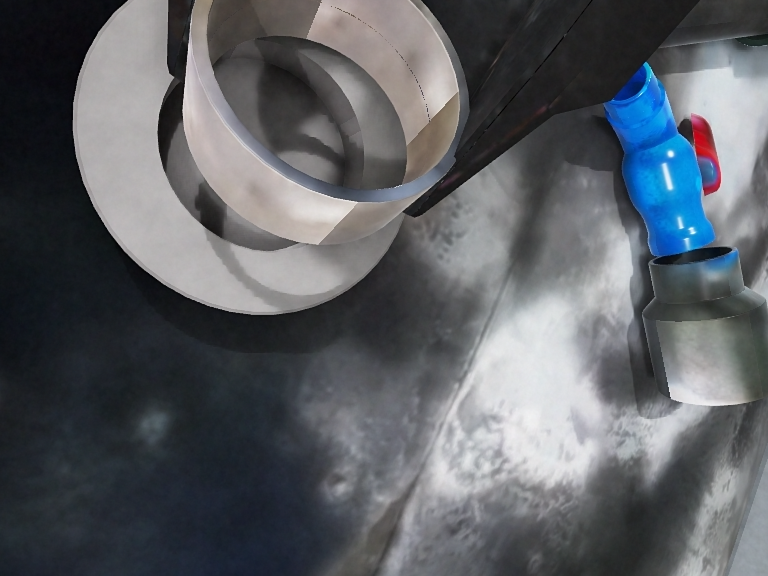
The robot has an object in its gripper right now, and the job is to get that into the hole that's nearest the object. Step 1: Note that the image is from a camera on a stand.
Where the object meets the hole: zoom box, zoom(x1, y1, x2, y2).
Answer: zoom(40, 0, 440, 400)
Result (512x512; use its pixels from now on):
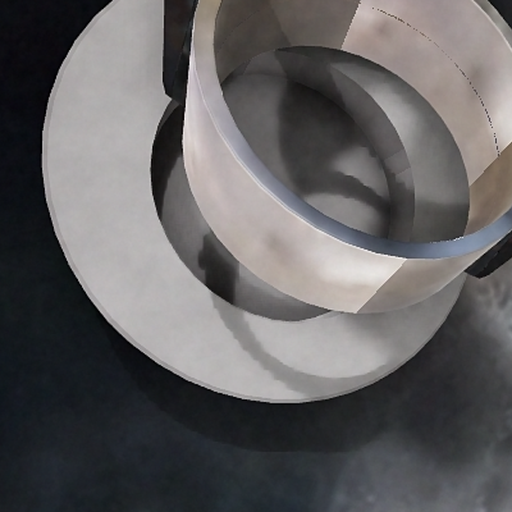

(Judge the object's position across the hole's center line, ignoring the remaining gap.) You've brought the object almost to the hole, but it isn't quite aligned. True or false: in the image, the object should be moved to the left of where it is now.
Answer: True

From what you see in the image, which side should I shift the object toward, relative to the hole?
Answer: The left

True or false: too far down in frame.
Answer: True

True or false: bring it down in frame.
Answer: False

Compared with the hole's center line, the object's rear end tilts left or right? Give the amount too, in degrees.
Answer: 2° left

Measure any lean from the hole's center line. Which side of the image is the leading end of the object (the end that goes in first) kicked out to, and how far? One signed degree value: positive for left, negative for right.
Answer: -2°

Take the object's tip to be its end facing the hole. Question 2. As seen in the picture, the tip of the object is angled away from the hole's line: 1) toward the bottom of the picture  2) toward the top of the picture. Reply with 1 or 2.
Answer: 1
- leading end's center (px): (346, 169)
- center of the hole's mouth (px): (295, 189)
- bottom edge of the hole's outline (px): (298, 322)
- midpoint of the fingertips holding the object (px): (334, 193)
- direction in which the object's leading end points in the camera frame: [-0.42, 0.23, 0.88]
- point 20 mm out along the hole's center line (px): (332, 163)
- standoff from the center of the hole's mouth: 21.8 mm
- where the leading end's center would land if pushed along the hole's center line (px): (304, 196)
